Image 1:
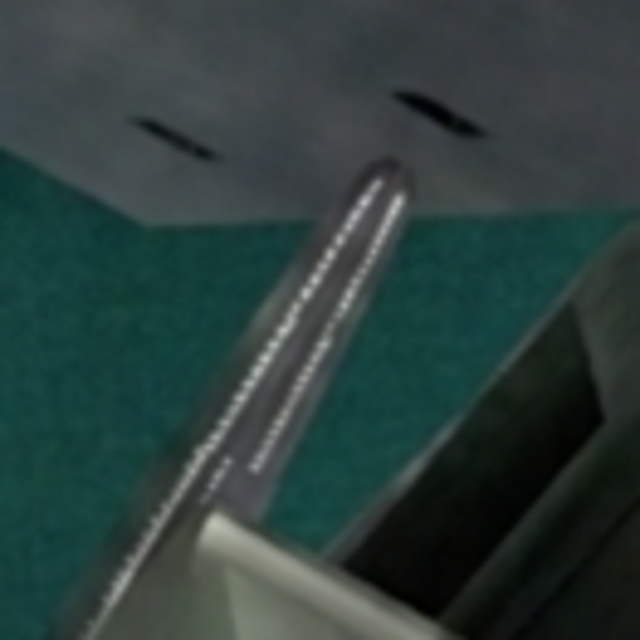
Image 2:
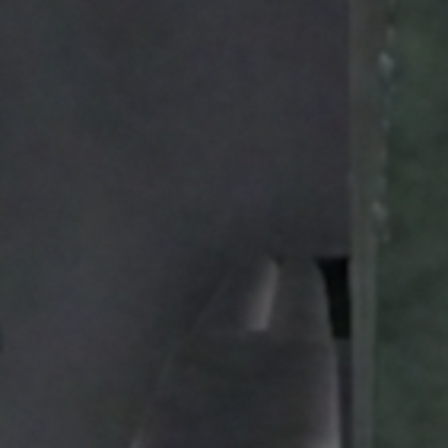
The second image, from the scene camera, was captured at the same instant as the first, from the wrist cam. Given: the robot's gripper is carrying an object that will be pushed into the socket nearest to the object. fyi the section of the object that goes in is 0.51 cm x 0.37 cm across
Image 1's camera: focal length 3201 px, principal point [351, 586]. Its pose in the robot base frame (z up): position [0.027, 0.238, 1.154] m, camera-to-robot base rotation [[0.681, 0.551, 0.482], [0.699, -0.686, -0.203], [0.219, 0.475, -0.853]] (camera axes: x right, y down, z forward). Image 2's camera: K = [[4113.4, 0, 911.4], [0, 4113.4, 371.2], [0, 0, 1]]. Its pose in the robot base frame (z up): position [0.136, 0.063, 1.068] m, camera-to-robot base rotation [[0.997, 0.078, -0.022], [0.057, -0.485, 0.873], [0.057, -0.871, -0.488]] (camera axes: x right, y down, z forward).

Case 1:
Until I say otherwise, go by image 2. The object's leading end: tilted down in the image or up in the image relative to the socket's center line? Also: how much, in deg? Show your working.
Leading end at [280, 276]
20 mm back along its center line: [254, 388]
If it were straight, that would be at [282, 297]
The difference has a component of 90.7 px down in the image
At about 25.92 px/mm, that's 90.7 / 25.92 = 3.5 mm
Its tail end leans asin(3.5 / 20) = 10° that way, so its leading end points up in the image
Answer: 10° up
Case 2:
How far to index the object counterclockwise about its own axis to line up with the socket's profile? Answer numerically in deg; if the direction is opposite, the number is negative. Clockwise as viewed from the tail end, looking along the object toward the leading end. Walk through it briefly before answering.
Across its leading end, its midline runs from [241, 276] to [318, 275]
Matched to the socket, that would run from [241, 276] to [318, 275]
So it's rolled about 0°
Answer: 0
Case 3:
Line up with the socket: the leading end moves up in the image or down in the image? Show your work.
Leading end at [280, 276], socket at [317, 305]
Gap along the axis ≈ 4.1 mm
Pushed straight in, it lands at [279, 272]
Its miss has a component of 33.7 px up in the image
Scale that way ≈ 22.56 px/mm
Offset = 33.7 / 22.56 = 1.5 mm
Answer: down
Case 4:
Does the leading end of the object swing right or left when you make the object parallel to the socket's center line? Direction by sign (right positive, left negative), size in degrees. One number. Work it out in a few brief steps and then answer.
Leading end at [280, 276]
20 mm back along its center line: [254, 388]
If it were straight, that would be at [282, 297]
The difference has a component of 29.3 px left
At about 26.27 px/mm, that's 29.3 / 26.27 = 1.1 mm
Its tail end leans asin(1.1 / 20) = 3° that way, so its leading end points right
Answer: -3
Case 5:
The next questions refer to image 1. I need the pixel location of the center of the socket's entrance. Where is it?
[438, 114]
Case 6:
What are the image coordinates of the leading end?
[400, 163]
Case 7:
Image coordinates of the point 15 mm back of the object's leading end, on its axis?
[268, 384]
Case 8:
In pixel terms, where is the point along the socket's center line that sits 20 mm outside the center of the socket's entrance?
[303, 421]
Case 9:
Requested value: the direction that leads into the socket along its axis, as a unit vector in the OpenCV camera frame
[0.40, -0.91, 0.10]
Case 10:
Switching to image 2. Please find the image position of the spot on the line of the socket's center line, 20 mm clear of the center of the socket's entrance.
[324, 330]
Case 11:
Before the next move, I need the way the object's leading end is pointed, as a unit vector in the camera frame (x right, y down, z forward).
[-0.10, -0.24, 0.97]
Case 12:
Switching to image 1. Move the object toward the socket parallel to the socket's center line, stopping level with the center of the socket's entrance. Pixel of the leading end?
[428, 100]
